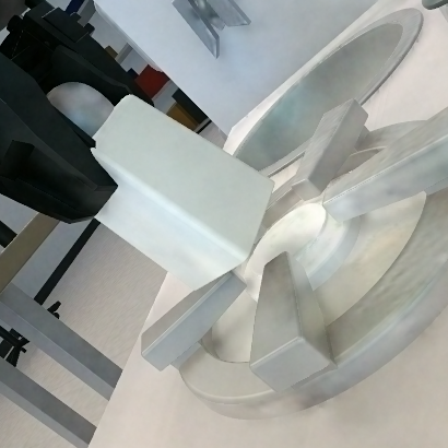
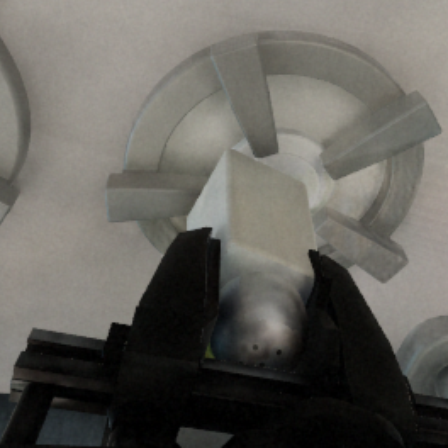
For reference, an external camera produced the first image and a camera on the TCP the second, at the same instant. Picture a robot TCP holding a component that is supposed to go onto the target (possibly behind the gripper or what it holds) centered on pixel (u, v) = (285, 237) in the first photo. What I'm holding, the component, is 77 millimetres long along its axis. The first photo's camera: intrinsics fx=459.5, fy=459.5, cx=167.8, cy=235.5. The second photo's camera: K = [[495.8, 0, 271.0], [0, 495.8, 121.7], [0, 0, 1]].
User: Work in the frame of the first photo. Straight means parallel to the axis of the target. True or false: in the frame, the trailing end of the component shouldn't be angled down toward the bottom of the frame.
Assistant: True
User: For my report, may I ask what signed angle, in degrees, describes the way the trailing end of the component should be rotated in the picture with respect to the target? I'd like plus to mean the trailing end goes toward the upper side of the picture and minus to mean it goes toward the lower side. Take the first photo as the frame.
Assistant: +9.1°
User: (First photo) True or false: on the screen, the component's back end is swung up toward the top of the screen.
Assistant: False
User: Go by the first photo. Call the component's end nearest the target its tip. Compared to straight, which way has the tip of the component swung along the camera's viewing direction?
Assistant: Toward the camera
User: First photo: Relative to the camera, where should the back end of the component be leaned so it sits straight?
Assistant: Toward the camera
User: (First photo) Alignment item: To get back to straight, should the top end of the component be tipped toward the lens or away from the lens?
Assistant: The top end should be tipped 1.5° toward the lens.
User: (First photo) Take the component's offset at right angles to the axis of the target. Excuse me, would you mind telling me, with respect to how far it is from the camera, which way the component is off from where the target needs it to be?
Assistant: Too near the camera
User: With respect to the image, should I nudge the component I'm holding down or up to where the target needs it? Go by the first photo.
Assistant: up
